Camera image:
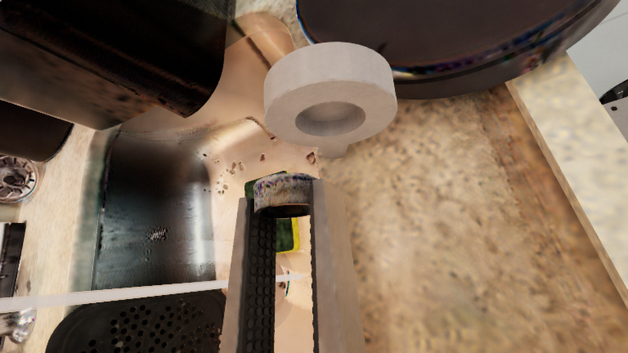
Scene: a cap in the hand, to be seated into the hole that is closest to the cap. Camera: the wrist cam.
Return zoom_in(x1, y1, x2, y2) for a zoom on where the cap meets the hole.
zoom_in(170, 40, 440, 310)
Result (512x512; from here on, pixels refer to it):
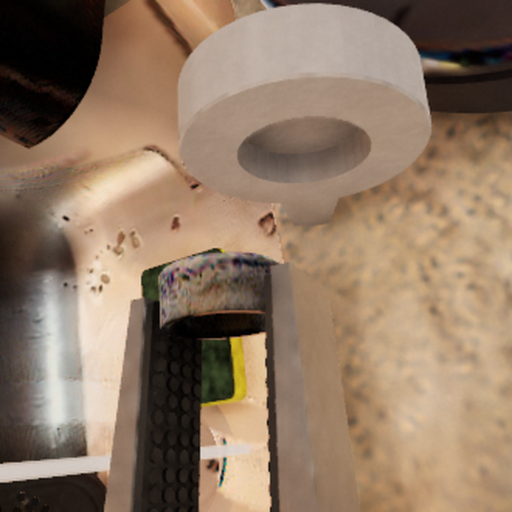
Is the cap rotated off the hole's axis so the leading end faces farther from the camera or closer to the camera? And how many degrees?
Closer, 1°
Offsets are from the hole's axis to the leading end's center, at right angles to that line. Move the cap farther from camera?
No
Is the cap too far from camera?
Yes
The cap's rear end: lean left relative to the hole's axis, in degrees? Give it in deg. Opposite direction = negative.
-2
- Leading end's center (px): (221, 270)
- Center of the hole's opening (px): (303, 153)
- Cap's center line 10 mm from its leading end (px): (224, 311)
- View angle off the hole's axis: 61°
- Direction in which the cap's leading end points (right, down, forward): [-0.09, -0.95, 0.29]
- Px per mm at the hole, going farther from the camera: 2.2
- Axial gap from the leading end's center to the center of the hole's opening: 23.0 mm
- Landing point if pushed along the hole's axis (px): (219, 182)
